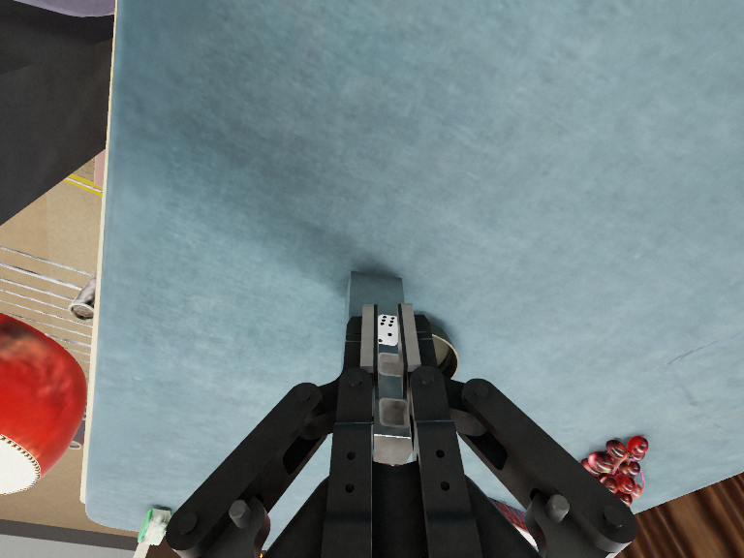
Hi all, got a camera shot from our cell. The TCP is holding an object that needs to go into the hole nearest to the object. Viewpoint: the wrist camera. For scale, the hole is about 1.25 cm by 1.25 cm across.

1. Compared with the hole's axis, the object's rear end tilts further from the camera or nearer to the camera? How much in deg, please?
2.9° further
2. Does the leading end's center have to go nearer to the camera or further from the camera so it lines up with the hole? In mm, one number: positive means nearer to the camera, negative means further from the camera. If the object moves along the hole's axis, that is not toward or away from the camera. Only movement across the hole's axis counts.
-4.3
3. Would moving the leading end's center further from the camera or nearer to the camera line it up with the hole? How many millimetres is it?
4.3 mm further
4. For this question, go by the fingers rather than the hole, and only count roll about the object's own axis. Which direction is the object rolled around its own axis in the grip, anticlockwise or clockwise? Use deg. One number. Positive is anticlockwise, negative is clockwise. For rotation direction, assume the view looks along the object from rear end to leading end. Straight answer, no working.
-15.0
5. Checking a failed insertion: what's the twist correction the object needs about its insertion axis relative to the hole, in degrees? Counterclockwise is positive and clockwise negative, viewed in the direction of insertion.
15.9°
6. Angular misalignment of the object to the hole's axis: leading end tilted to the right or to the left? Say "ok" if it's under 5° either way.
Right
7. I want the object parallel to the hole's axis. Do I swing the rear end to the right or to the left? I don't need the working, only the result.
Right
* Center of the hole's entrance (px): x=391, y=364
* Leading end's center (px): x=387, y=338
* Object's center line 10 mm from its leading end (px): x=387, y=322
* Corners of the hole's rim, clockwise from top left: x=379, y=353, x=402, y=356, x=404, y=375, x=380, y=373
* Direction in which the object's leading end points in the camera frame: [0.03, 0.83, 0.55]
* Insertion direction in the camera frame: [-0.19, 0.75, 0.63]
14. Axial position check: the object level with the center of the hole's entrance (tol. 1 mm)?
No
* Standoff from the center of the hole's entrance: 22.1 mm
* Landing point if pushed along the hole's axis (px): x=378, y=366
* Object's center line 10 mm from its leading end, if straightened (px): x=392, y=324
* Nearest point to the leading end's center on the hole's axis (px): x=401, y=336
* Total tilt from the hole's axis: 14.5°
